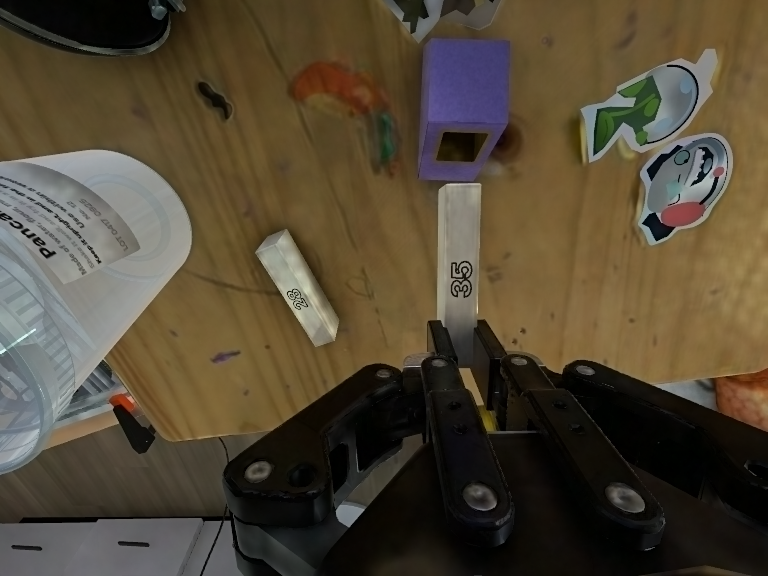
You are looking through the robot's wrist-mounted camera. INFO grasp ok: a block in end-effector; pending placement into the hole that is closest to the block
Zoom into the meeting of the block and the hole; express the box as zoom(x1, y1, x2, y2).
zoom(300, 50, 690, 440)
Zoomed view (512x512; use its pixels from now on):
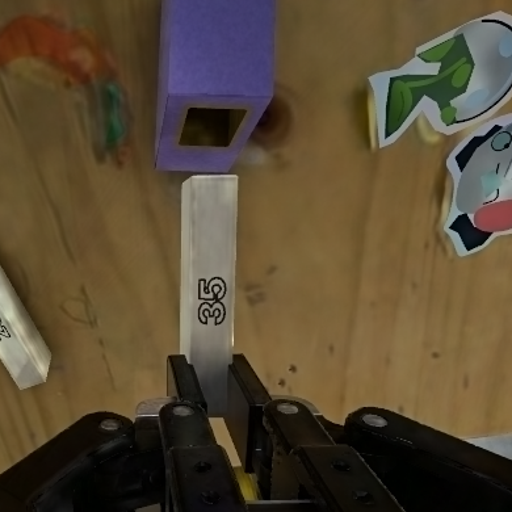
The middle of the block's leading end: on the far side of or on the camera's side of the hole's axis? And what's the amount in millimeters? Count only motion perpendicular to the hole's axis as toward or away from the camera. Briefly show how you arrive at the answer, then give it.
Leading end at (208, 178), hole at (210, 128)
Gap along the axis ≈ 18.1 mm
Pushed straight in, it lands at (209, 123)
Its miss has a component of 5.5 px towards the camera
Scale that way ≈ 1.38 px/mm
Offset = 5.5 / 1.38 = 4.0 mm
Answer: camera's side, 4.0 mm
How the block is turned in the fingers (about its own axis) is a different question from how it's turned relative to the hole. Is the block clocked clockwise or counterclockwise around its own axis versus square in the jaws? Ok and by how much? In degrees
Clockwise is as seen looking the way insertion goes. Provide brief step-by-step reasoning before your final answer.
Across its leading end, its midline runs from (186, 179) to (230, 178)
Square in the fingers, that would run from (186, 179) to (230, 178)
So it's rolled about 0°
Answer: 0°
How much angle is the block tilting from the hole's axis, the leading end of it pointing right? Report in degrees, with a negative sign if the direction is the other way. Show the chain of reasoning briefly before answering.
Leading end at (208, 178)
50 mm back along its center line: (204, 333)
If it were straight, that would be at (202, 336)
The difference has a component of 2.3 px right
At about 3.16 px/mm, that's 2.3 / 3.16 = 0.7 mm
Its rear end leans asin(0.7 / 50) = 1° that way, so its leading end points left
Answer: -1
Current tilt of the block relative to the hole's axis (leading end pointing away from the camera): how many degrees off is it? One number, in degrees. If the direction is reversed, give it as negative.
-14
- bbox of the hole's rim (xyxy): [178, 107, 247, 147]
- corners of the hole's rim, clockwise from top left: (188, 107), (247, 109), (228, 147), (178, 145)
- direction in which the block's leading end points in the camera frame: [-0.01, -0.99, -0.17]
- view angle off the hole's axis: 66°
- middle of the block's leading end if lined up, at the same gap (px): (208, 182)
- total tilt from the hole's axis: 14°
